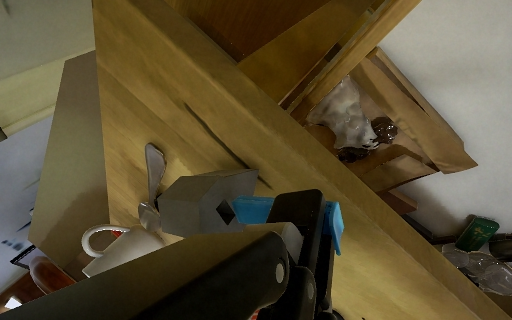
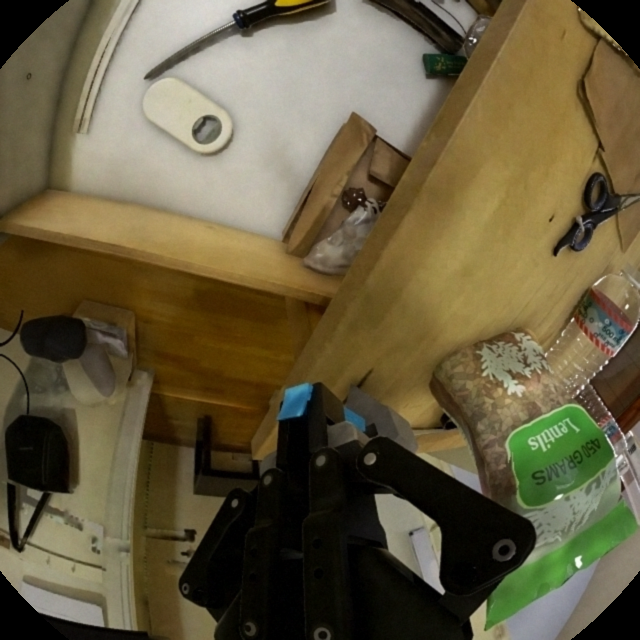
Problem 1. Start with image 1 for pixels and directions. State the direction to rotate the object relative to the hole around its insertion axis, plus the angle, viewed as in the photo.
counterclockwise, 14°
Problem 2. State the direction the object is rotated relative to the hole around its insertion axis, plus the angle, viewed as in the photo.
clockwise, 14°
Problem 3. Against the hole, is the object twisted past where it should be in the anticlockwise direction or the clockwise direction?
clockwise
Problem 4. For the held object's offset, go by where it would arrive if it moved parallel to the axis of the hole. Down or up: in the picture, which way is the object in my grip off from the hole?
up
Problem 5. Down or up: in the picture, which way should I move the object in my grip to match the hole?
down
